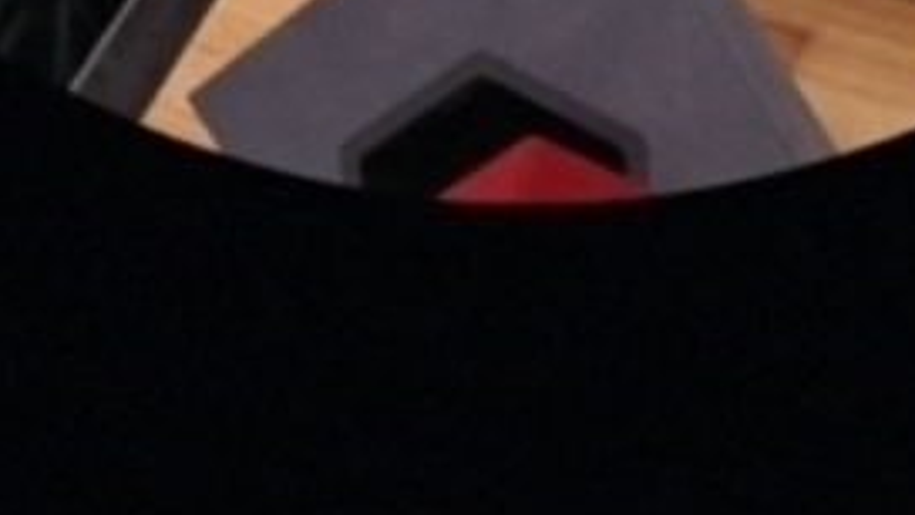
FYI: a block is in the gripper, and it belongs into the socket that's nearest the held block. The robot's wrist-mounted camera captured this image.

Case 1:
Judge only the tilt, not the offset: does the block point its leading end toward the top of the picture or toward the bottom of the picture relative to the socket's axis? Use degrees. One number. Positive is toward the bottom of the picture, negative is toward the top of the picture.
-2
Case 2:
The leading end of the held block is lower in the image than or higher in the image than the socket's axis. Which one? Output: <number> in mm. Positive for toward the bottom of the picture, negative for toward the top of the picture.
3.3
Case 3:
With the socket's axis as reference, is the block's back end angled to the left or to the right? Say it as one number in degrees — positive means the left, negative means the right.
-13
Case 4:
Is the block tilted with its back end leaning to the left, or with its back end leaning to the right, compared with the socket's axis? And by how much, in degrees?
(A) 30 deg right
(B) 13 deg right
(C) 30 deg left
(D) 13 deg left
B
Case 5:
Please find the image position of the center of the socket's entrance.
(493, 232)
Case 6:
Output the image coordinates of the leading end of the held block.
(545, 294)
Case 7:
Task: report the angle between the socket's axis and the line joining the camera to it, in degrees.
23
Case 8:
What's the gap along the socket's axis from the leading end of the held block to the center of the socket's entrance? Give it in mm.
16.6 mm
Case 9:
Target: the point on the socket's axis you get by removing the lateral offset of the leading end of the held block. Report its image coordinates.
(453, 261)
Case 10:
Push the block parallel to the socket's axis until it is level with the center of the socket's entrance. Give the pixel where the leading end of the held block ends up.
(576, 262)
